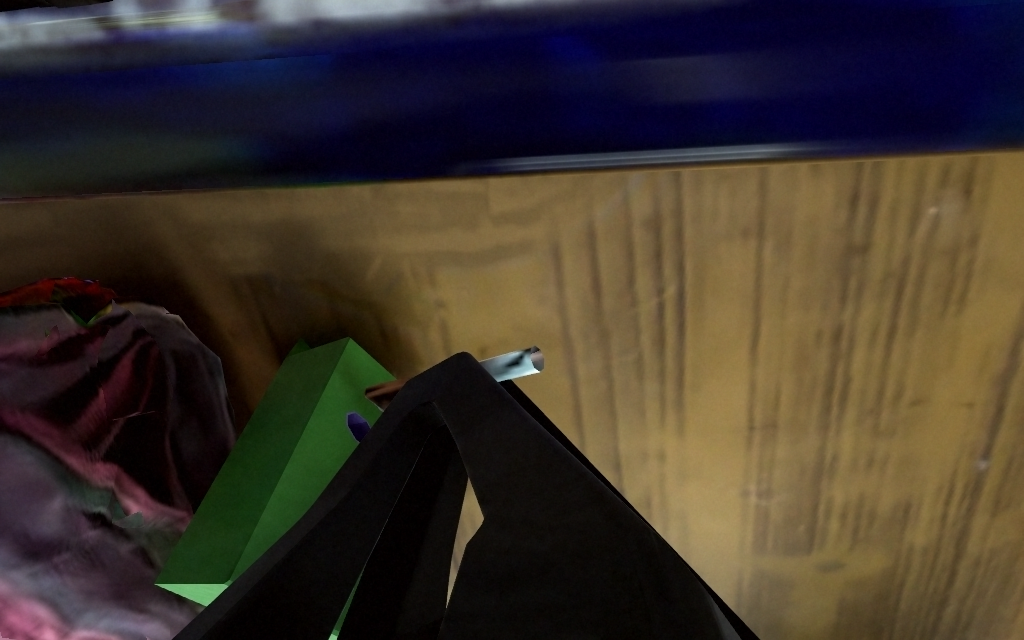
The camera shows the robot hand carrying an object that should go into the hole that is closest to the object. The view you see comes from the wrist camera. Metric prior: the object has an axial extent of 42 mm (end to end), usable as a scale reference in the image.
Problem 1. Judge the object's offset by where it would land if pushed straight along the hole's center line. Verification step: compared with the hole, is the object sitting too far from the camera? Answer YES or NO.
YES

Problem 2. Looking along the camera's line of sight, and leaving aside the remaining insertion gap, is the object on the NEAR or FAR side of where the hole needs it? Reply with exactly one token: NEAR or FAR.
FAR

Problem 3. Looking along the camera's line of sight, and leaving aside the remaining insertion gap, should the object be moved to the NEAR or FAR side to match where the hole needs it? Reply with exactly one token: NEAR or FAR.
NEAR

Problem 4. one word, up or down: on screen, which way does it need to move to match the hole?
down

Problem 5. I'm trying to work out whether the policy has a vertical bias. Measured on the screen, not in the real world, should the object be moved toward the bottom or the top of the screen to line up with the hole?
Bottom
